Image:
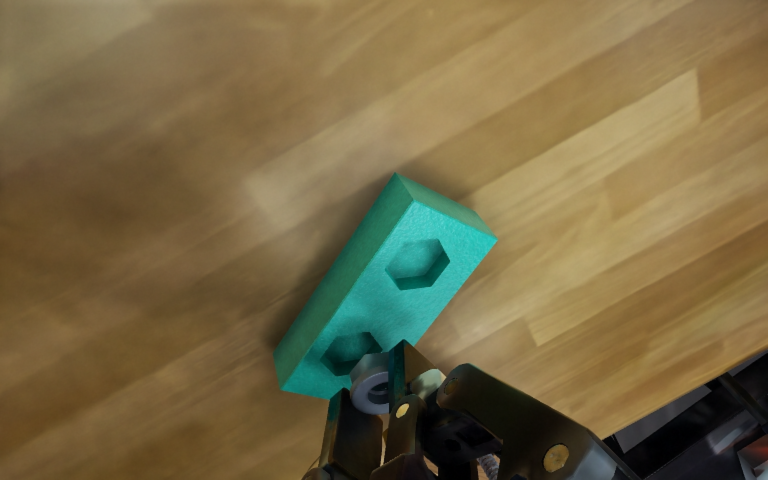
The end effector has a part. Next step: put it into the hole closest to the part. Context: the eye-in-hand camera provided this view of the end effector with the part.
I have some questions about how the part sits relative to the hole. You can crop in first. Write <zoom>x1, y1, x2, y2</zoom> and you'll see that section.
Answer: <zoom>290, 280, 450, 440</zoom>
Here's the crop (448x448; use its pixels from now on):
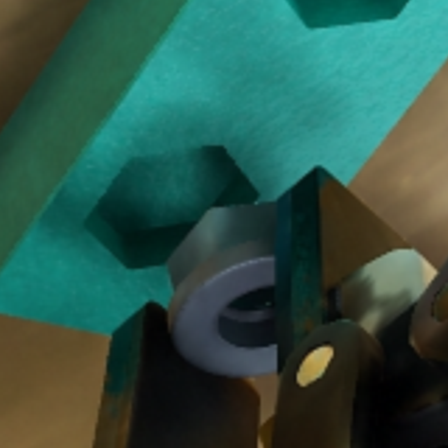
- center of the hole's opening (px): (172, 209)
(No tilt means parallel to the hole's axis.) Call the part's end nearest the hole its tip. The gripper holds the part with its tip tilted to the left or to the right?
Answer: The tip is tilted to the right.
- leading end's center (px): (243, 249)
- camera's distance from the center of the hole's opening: 22.3 cm
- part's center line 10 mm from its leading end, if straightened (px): (265, 305)
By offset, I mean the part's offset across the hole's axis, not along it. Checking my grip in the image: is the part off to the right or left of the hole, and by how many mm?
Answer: Right, 7 mm
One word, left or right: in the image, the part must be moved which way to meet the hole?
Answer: left
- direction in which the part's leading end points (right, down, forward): [-0.22, -0.58, 0.79]
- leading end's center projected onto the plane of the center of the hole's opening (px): (227, 209)
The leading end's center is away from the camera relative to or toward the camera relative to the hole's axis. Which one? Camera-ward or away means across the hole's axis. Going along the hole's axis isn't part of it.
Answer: away
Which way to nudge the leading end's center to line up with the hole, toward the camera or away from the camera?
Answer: toward
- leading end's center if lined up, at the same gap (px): (187, 250)
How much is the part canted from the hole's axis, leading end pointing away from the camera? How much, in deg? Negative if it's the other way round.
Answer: 0
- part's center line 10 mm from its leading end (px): (259, 307)
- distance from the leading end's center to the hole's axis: 8 mm
